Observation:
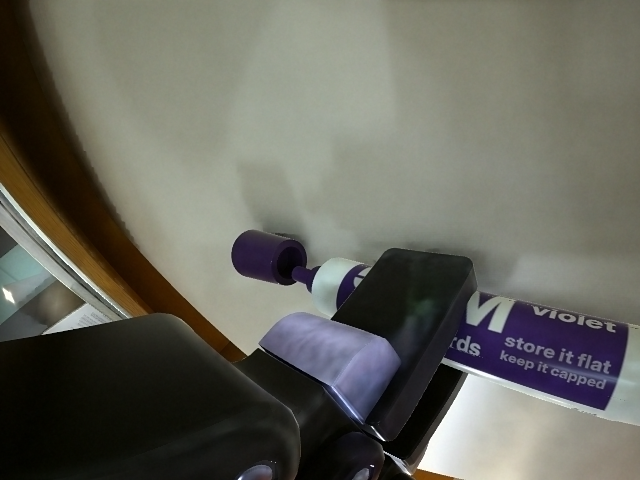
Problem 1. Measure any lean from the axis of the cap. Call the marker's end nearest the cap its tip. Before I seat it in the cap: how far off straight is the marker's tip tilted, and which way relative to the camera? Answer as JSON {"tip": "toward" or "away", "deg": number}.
{"tip": "away", "deg": 3}
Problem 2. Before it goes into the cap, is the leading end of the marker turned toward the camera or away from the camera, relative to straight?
away
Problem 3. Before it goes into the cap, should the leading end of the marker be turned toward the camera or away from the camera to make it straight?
toward
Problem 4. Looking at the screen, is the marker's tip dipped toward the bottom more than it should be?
No
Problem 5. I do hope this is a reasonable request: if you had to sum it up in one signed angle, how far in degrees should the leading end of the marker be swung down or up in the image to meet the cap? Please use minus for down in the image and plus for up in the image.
-3°
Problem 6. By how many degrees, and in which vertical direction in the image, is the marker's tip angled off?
3° up
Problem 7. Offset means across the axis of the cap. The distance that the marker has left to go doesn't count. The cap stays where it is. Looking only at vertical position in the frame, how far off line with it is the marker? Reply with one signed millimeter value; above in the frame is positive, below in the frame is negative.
-2.6 mm
